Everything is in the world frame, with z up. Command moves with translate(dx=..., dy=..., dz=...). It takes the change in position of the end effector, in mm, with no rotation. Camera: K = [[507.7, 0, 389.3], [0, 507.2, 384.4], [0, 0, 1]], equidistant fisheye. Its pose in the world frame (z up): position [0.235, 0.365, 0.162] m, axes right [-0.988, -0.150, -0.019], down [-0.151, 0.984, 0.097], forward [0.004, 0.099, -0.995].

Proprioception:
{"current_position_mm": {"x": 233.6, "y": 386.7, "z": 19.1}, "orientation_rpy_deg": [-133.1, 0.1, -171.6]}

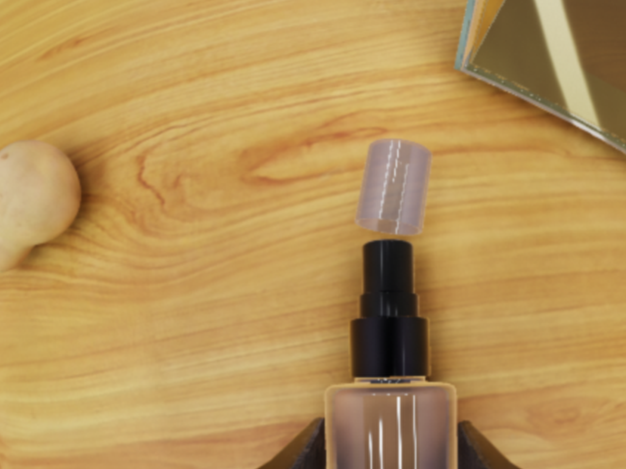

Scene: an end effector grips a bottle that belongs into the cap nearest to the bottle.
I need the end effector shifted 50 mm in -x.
translate(dx=-50.0, dy=0.0, dz=0.0)
